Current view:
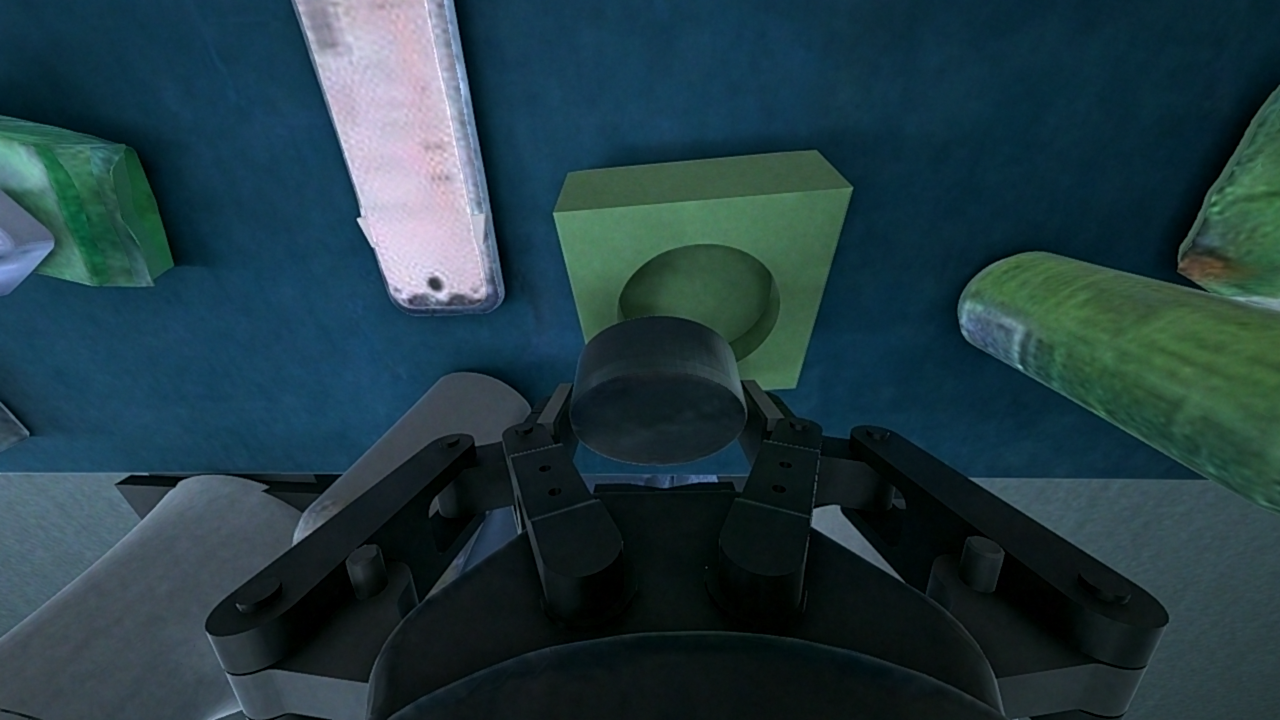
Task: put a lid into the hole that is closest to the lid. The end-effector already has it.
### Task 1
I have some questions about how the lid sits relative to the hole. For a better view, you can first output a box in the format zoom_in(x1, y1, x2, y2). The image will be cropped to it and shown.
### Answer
zoom_in(420, 90, 830, 500)
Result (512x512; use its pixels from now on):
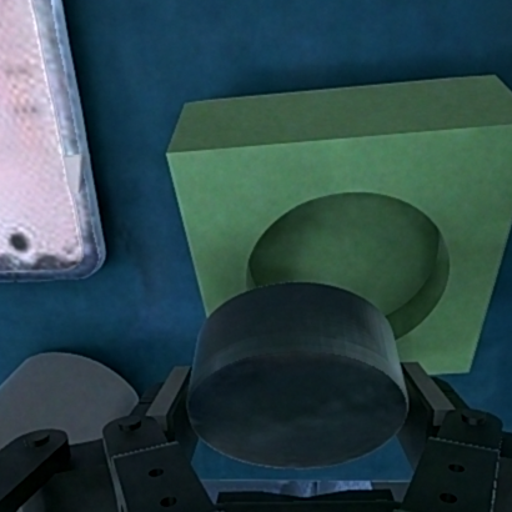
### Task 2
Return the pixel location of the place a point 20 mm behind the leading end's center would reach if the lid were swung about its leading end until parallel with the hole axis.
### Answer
[297, 404]
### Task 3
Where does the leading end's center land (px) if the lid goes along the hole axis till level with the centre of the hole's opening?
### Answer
[293, 304]
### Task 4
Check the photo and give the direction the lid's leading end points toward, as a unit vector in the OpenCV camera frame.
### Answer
[0.00, -0.75, 0.66]
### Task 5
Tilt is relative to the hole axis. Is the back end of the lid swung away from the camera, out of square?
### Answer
Yes
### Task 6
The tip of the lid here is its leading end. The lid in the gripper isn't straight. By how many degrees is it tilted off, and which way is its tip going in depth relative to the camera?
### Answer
4°, tip toward the camera
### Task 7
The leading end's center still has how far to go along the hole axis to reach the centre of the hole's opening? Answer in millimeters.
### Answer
24 mm
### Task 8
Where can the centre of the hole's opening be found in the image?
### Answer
[346, 283]
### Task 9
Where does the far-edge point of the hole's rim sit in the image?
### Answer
[349, 353]
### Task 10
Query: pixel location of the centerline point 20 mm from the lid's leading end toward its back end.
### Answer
[297, 408]
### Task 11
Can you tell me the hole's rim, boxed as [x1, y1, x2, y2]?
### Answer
[246, 192, 449, 353]
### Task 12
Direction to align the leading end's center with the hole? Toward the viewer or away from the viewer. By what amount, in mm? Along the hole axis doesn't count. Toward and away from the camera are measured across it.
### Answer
toward, 6 mm
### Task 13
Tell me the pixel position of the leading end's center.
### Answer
[295, 353]
